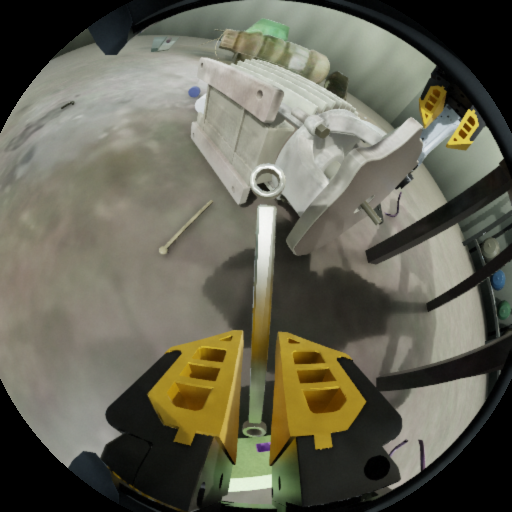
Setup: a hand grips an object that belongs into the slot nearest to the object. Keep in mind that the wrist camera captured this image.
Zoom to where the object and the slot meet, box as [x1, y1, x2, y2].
[200, 390, 300, 490]
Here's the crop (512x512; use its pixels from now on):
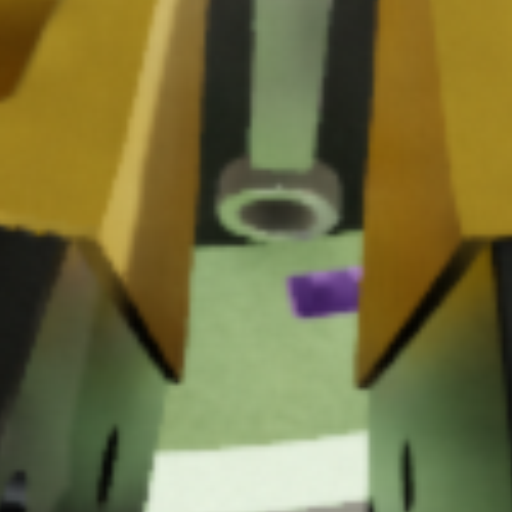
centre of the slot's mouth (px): [352, 289]
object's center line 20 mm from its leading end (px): [282, 154]
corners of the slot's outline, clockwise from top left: [288, 277], [404, 260], [417, 300], [298, 318]
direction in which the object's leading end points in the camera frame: [-0.04, 0.99, 0.13]
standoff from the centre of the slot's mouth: 10.6 mm
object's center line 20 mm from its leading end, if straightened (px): [283, 155]
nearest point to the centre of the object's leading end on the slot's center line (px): [359, 259]
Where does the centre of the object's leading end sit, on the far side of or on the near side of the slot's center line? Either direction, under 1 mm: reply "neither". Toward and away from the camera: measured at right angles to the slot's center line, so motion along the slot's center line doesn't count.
far side
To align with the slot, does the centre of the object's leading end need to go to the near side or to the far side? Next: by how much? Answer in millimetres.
4.3 mm to the near side
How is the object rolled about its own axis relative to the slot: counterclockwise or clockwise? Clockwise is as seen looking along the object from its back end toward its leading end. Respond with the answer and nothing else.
clockwise
